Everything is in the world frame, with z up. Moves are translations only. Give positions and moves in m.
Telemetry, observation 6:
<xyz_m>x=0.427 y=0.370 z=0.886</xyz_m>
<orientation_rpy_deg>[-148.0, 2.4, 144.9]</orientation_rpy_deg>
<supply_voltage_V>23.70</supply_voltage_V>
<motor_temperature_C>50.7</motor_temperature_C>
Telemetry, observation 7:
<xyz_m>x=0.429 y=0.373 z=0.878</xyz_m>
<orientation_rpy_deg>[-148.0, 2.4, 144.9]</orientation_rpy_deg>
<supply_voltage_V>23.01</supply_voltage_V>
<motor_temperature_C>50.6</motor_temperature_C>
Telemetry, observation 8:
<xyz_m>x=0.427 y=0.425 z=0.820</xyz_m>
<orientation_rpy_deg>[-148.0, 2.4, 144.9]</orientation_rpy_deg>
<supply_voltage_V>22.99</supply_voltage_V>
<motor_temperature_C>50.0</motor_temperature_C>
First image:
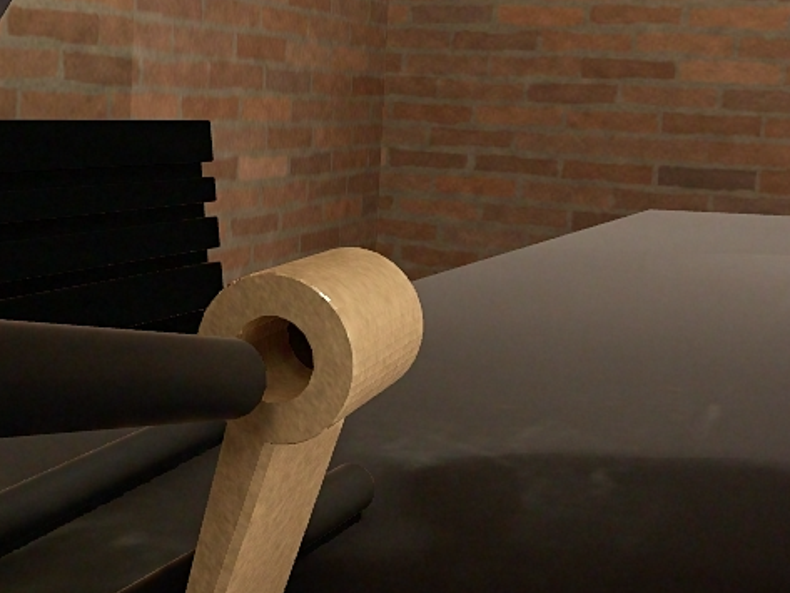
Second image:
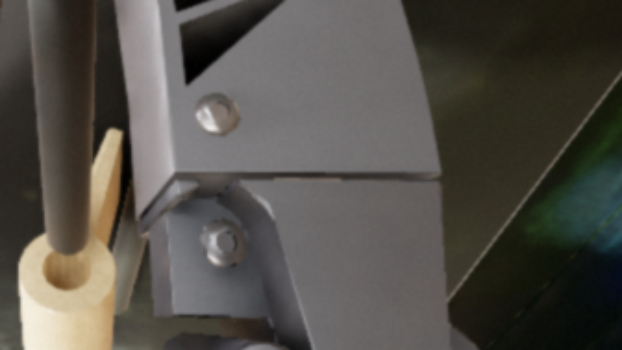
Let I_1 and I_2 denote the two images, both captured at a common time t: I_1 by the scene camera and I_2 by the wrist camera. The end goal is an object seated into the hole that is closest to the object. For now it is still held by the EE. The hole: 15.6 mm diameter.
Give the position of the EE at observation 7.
x=0.429 y=0.373 z=0.878

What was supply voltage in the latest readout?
22.99 V
